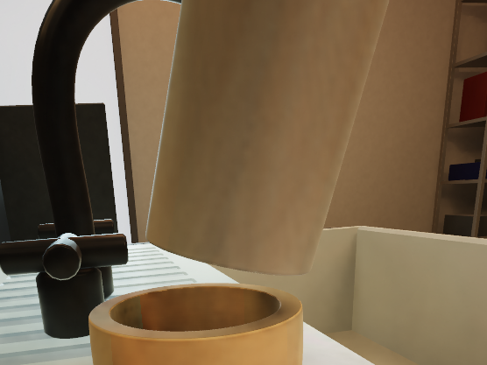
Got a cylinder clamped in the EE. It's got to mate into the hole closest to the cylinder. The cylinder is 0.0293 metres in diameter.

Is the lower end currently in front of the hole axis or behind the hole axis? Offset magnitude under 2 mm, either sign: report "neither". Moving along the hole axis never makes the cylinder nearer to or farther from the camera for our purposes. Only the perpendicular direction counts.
in front

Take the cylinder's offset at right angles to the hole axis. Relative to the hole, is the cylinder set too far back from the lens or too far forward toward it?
Too far forward toward the lens, 4.2 mm.

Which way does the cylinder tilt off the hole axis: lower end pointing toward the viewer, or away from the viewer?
away

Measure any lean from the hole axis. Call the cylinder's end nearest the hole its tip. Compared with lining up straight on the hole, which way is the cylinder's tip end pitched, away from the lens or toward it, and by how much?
Away from the lens, 1.5°

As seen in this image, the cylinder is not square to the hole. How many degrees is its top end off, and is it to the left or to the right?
14.2 degrees, to the right

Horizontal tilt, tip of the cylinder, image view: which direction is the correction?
Right

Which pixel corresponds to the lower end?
(226, 253)

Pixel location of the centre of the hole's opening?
(194, 304)

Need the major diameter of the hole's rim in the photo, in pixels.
170 px

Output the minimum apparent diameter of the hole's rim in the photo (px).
43 px

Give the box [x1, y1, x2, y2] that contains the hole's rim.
[109, 286, 279, 330]

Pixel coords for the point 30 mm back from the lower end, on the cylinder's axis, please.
(269, 62)

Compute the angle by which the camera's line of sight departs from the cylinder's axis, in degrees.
81.3°

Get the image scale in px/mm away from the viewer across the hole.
1.3

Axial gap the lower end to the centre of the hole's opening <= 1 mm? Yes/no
no

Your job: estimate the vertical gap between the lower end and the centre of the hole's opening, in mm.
10.2 mm

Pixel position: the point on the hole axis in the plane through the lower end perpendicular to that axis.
(191, 252)

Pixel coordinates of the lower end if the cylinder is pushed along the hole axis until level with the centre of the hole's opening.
(228, 308)

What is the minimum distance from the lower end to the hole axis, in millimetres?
7.7 mm
